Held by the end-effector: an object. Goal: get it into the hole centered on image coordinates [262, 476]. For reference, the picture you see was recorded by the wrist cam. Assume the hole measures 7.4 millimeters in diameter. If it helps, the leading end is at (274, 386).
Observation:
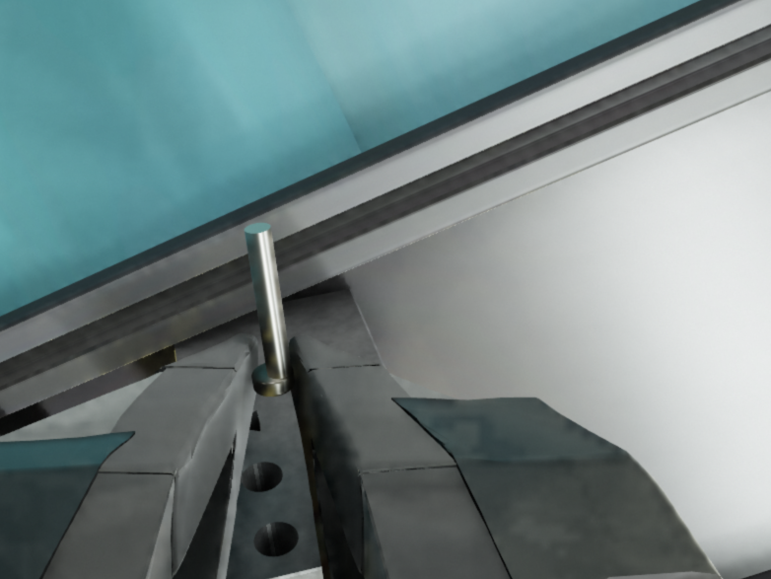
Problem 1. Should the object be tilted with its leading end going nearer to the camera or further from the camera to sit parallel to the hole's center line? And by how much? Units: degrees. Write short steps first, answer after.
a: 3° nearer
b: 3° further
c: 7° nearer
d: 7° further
If it were straight, the object would be seen about 51° from end-on
It's seen about 58° from end-on
Its rear end leans 58 - 51 = 7° further from the camera, so its leading end points nearer to the camera
So: d
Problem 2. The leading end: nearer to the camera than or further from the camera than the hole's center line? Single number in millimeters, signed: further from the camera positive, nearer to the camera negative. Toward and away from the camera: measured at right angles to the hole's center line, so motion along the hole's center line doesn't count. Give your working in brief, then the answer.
Leading end at (274, 386), hole at (262, 476)
Gap along the axis ≈ 23.4 mm
Pushed straight in, it lands at (291, 491)
Its miss has a component of 20.0 px nearer to the camera
Scale that way ≈ 4.06 px/mm
Offset = 20.0 / 4.06 = 4.9 mm
So: -4.9
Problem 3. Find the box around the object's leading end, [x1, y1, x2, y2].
[253, 375, 295, 398]
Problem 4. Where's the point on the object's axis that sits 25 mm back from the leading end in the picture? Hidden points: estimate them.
(252, 246)
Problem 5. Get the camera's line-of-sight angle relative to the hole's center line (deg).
47°
